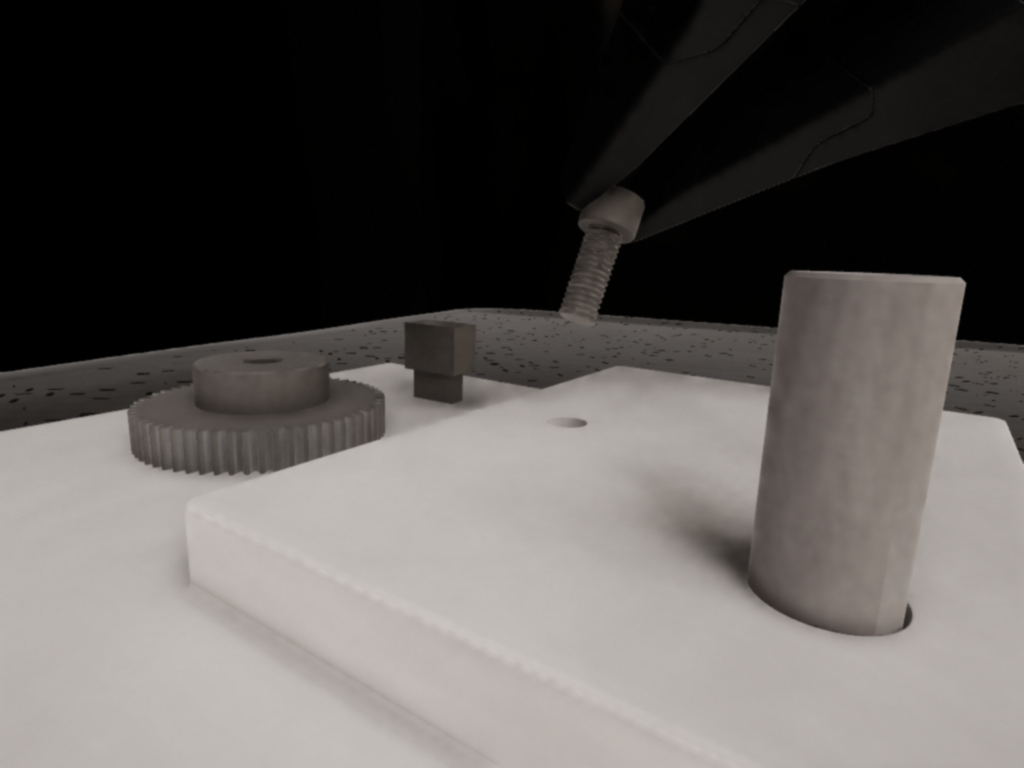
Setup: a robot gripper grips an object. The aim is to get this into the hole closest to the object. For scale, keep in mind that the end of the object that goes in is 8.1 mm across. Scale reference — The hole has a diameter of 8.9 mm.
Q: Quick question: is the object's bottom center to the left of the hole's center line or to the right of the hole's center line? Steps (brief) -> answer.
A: Bottom at (576, 319), hole at (566, 421)
Gap along the axis ≈ 23.1 mm
Pushed straight in, it lands at (570, 423)
Its miss has a component of 4.0 px to the right
Scale that way ≈ 4.5 px/mm
Offset = 4.0 / 4.5 = 0.9 mm
Answer: right

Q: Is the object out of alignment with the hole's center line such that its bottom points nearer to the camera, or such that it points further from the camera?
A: nearer
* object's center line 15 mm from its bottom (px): (597, 254)
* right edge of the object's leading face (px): (594, 325)
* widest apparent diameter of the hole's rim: 40 px
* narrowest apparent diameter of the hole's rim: 11 px
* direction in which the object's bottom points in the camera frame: [-0.32, 0.94, -0.07]
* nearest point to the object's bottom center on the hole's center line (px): (572, 318)
